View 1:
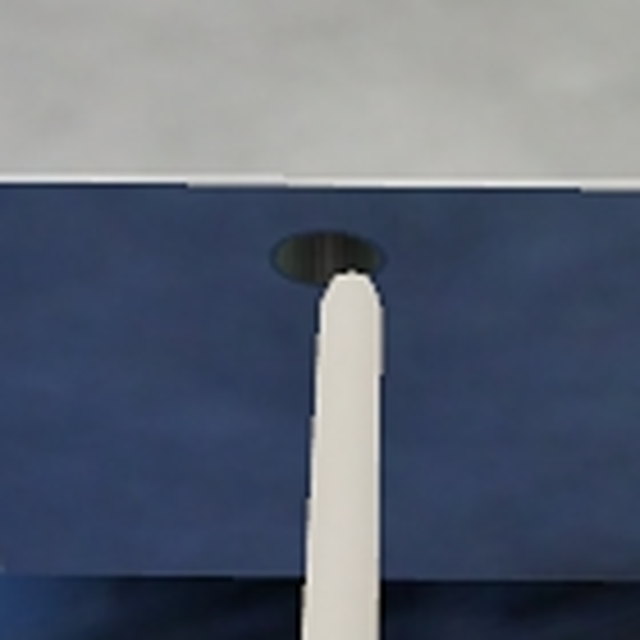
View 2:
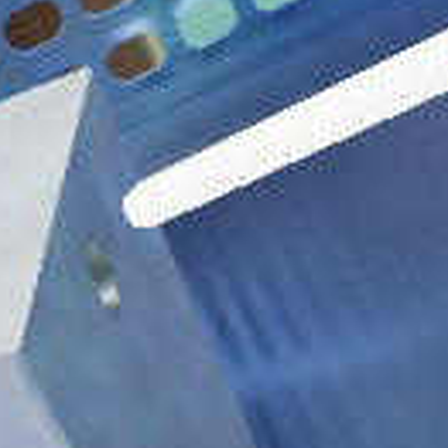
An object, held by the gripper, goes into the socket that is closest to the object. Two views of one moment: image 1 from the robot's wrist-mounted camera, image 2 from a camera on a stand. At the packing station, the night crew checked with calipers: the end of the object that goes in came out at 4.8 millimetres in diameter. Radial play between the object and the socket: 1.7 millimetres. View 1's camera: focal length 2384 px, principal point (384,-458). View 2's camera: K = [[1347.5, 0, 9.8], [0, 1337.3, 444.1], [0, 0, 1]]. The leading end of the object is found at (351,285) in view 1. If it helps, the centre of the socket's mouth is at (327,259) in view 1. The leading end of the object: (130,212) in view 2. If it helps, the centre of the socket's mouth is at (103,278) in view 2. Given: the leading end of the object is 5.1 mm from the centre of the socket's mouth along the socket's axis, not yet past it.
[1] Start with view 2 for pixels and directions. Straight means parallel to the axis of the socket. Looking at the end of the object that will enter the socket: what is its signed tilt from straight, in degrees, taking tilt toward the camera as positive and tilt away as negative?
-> -3°
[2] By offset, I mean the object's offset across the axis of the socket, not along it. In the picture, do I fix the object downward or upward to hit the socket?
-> Fix it downward in the picture.
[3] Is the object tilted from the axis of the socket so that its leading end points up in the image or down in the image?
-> Down
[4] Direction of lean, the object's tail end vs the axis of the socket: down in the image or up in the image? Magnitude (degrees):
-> Up, 6°
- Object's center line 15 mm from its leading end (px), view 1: (345,464)
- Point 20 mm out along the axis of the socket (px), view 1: (320,506)
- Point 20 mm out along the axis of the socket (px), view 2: (285,216)
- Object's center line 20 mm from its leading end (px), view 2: (308,127)
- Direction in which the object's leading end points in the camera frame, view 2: [-0.84, 0.36, 0.40]
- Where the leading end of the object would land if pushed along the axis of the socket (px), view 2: (86,228)
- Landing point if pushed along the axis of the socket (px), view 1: (352,226)
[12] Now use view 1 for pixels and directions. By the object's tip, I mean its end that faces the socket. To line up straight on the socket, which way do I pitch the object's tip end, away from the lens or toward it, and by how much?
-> Toward the lens, 6°
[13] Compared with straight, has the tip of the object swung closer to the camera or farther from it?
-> farther
